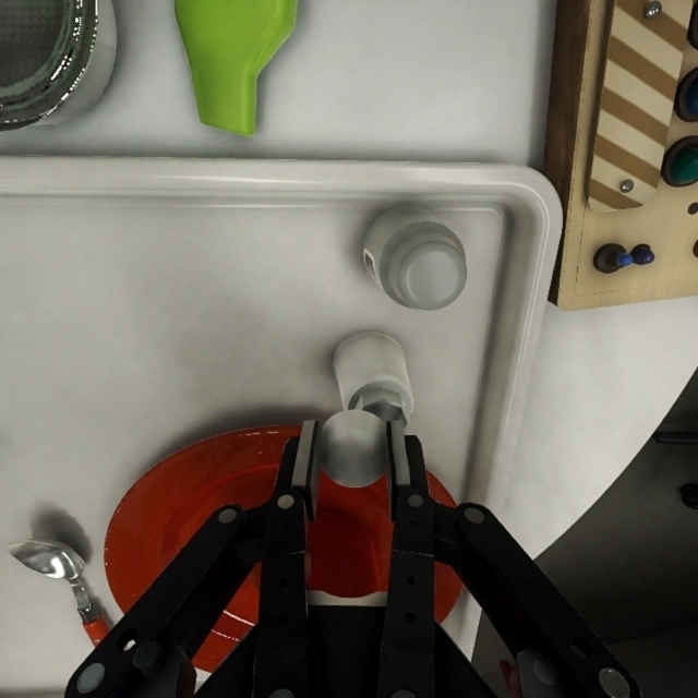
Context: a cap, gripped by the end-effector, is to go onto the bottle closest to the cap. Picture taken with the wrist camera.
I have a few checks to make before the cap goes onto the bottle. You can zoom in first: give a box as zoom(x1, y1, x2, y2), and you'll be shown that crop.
zoom(260, 330, 470, 540)
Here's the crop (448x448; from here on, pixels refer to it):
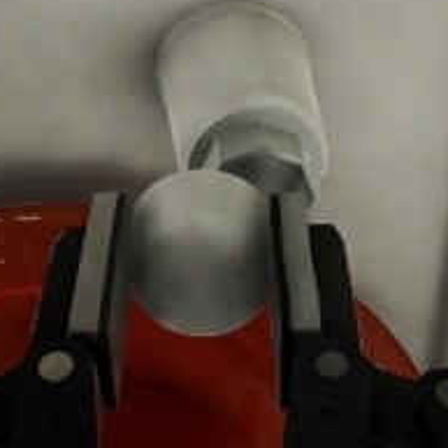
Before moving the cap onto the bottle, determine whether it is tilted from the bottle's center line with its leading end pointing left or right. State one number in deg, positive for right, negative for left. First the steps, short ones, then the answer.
Leading end at (202, 237)
10 mm back along its center line: (201, 265)
If it were straight, that would be at (206, 267)
The difference has a component of 4.1 px left
At about 5.01 px/mm, that's 4.1 / 5.01 = 0.8 mm
Its rear end leans asin(0.8 / 10) = 5° that way, so its leading end points right
Final answer: +5
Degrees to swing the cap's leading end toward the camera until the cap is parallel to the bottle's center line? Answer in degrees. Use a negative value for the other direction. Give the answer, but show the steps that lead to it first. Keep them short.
Leading end at (202, 237)
10 mm back along its center line: (201, 265)
If it were straight, that would be at (206, 267)
The difference has a component of 2.5 px toward the camera
At about 4.09 px/mm, that's 2.5 / 4.09 = 0.6 mm
Its rear end leans asin(0.6 / 10) = 3° that way, so its leading end points away from the camera
Final answer: +3
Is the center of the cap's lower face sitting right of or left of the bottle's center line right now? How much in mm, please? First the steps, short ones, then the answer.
Leading end at (202, 237), bottle at (262, 198)
Gap along the axis ≈ 10.9 mm
Pushed straight on, it lands at (199, 207)
Its miss has a component of 63.3 px left
Scale that way ≈ 4.51 px/mm
Offset = 63.3 / 4.51 = 14.0 mm
Final answer: left, 14.0 mm
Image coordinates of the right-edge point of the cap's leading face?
(279, 228)
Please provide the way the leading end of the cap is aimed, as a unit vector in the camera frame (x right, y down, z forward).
[0.04, -0.35, 0.93]
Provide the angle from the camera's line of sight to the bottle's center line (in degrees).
35°
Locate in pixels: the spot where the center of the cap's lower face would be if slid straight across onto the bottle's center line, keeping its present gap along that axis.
(269, 228)
